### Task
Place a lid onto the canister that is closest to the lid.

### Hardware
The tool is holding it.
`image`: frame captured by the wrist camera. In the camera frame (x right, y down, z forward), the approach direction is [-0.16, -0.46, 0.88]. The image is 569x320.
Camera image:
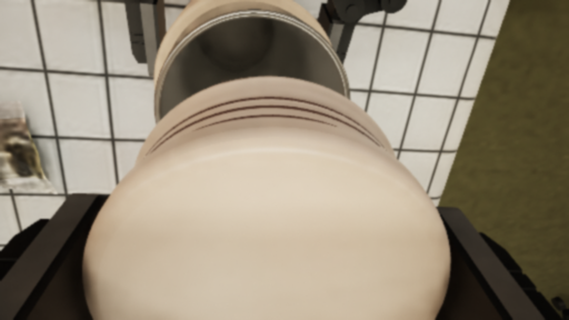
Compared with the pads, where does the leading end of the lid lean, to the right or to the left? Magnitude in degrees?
0°
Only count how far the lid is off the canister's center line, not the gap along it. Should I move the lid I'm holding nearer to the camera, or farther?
I should move it nearer.
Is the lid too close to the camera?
No.
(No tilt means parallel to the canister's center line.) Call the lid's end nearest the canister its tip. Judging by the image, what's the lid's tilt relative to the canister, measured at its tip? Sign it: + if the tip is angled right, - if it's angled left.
6°
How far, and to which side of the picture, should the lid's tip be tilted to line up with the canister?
6° to the left
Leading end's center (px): (268, 205)
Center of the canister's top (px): (256, 114)
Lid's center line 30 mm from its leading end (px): (271, 303)
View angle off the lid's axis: 35°
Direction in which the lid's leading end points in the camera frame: [-0.05, -0.47, 0.88]
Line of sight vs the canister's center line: 21°
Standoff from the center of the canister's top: 25.7 mm
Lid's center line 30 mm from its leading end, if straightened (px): (289, 301)
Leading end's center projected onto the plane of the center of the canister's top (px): (258, 157)
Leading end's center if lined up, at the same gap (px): (266, 154)
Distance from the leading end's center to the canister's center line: 14.1 mm
